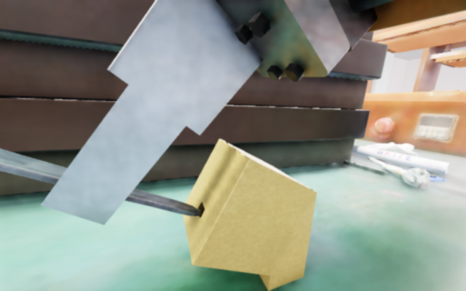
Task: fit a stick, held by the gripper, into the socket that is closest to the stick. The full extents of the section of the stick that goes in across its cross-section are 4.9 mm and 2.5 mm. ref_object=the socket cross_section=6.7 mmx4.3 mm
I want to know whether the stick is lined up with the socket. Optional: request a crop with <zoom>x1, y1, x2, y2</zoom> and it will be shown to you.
<zoom>130, 150, 240, 260</zoom>
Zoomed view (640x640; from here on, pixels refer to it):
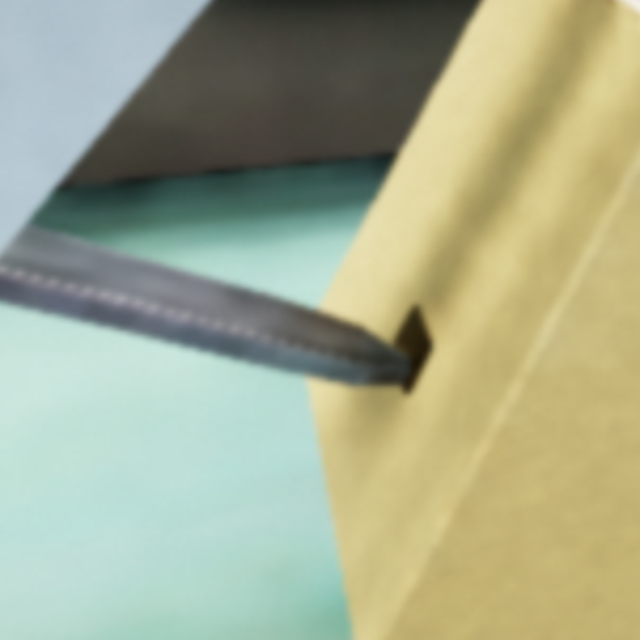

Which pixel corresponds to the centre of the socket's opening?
[411, 348]

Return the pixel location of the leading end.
[405, 370]

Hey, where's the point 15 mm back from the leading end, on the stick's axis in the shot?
[204, 316]

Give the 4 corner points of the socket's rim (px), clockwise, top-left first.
[415, 299], [435, 348], [406, 401], [389, 347]

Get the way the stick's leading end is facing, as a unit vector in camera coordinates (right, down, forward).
[0.80, 0.41, 0.43]

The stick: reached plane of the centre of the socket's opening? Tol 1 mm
Yes

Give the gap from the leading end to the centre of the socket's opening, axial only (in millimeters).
0.0

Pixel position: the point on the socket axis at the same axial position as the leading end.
[410, 348]

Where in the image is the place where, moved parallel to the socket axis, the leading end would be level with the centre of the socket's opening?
[406, 370]

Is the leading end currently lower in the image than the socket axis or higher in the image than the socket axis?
Lower

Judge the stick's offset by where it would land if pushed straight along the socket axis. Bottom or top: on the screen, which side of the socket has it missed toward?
bottom

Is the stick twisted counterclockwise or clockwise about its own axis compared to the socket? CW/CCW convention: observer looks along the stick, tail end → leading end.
Clockwise
